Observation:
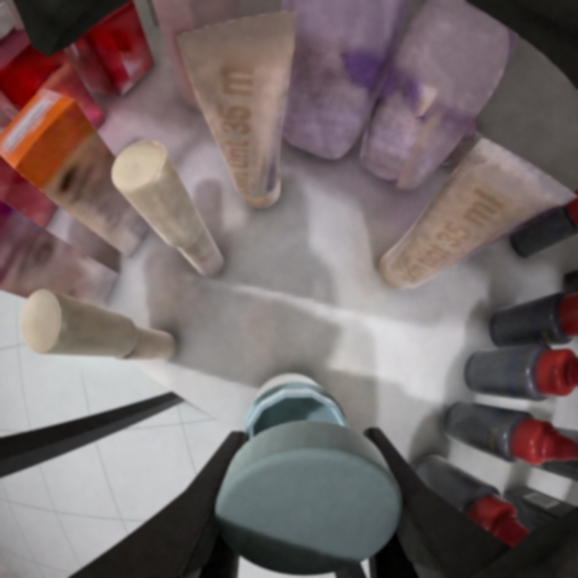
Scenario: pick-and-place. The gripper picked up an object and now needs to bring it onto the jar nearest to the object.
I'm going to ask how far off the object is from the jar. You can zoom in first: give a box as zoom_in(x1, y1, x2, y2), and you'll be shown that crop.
zoom_in(180, 278, 480, 578)
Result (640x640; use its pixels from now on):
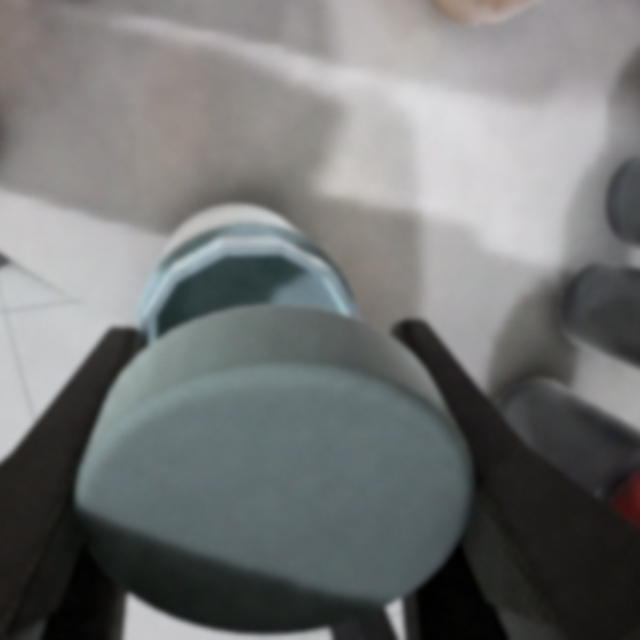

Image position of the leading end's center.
(272, 446)

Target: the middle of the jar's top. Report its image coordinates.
(252, 352)

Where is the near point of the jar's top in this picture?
(228, 246)

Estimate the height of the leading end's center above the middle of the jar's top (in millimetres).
24

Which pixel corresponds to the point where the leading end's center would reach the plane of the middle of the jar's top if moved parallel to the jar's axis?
(257, 384)

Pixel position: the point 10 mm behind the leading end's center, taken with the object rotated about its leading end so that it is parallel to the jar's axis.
(280, 483)

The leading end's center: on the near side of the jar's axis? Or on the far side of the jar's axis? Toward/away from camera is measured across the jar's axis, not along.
Far side

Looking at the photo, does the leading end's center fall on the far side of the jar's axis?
Yes

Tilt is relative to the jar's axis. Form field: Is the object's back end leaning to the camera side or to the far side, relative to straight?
The back end leans 10.6° to the far side.

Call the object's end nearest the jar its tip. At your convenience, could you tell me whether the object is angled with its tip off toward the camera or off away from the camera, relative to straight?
Toward

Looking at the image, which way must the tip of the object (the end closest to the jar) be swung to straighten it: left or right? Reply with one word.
left

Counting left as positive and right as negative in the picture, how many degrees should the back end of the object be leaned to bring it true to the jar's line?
-5.3°
